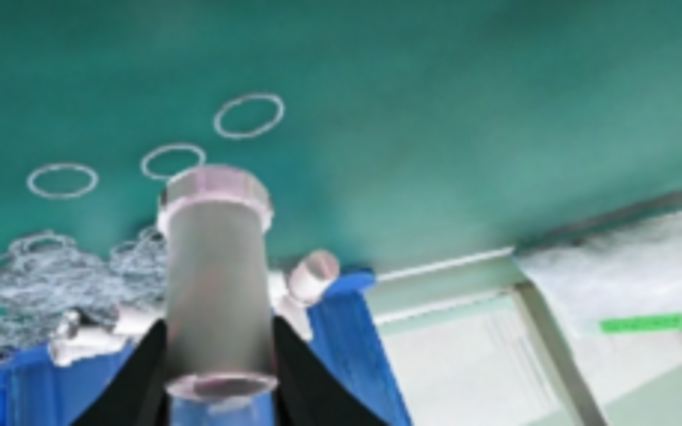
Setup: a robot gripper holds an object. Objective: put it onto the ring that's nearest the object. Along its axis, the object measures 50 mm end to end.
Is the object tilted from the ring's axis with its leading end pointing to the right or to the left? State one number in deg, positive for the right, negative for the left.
8

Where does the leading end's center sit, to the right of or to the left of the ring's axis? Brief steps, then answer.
Leading end at (213,192), ring at (249,118)
Gap along the axis ≈ 31.3 mm
Pushed straight on, it lands at (191,101)
Its miss has a component of 51.2 px to the left
Scale that way ≈ 3.14 px/mm
Offset = 51.2 / 3.14 = 16.3 mm
=> left

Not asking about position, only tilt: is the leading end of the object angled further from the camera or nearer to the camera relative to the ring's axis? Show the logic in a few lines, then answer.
If it were straight, the object would be seen about 65° from end-on
It's seen about 56° from end-on
Its back end leans 65 - 56 = 9° nearer to the camera, so its leading end points further from the camera
=> further

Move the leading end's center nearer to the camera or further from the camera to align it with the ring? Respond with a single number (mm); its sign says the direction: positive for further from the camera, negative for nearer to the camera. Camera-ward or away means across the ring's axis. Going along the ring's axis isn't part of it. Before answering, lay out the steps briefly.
Leading end at (213,192), ring at (249,118)
Gap along the axis ≈ 31.3 mm
Pushed straight on, it lands at (191,101)
Its miss has a component of 31.9 px nearer to the camera
Scale that way ≈ 1.8 px/mm
Offset = 31.9 / 1.8 = 17.7 mm
=> 17.7
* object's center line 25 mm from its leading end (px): (216,277)
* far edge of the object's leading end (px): (220,216)
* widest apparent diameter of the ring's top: 73 px
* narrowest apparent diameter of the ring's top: 39 px
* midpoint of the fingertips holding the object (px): (219,336)
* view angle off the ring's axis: 57 degrees
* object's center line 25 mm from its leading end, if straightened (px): (233,280)
